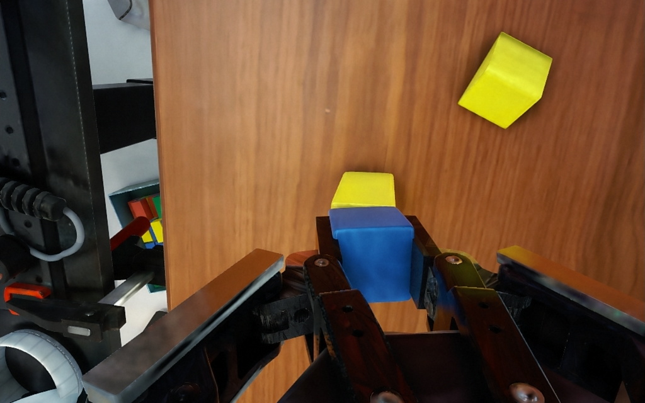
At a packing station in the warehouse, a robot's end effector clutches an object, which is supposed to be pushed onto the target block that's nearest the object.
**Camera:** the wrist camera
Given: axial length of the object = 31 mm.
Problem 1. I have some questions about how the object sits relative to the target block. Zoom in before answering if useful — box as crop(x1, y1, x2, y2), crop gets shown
crop(310, 170, 450, 310)
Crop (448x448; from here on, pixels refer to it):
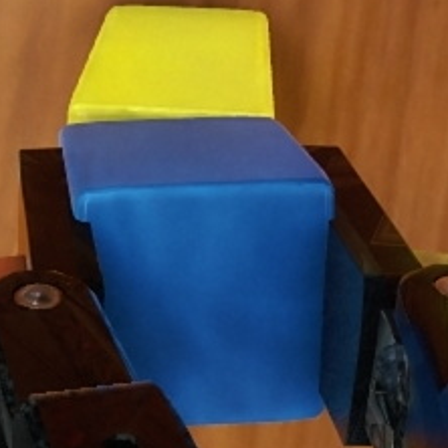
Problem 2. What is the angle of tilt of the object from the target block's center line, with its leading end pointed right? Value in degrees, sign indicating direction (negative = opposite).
-11
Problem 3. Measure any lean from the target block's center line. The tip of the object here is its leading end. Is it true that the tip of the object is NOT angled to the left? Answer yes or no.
no
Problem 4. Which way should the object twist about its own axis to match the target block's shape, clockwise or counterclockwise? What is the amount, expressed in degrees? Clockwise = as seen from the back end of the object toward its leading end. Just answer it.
1° clockwise
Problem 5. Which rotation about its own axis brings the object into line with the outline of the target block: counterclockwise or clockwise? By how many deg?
1° clockwise
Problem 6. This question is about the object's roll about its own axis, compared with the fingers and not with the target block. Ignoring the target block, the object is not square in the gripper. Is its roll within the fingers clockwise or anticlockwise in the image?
Anticlockwise
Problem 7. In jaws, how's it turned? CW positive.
-2°
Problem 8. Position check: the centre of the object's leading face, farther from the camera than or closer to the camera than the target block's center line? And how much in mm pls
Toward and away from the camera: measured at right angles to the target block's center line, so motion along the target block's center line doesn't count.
0 mm
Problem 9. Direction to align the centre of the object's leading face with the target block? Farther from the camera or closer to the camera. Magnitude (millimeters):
0 mm
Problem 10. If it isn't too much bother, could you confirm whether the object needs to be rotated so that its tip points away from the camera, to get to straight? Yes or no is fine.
No
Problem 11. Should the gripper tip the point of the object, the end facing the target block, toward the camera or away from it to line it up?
Toward the camera
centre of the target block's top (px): (166, 206)
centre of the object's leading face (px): (165, 221)
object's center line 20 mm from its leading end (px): (188, 276)
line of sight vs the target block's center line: 23°
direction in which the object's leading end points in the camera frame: [-0.05, -0.24, 0.97]
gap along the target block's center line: 6 mm
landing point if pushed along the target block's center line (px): (167, 204)
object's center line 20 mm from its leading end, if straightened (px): (155, 285)
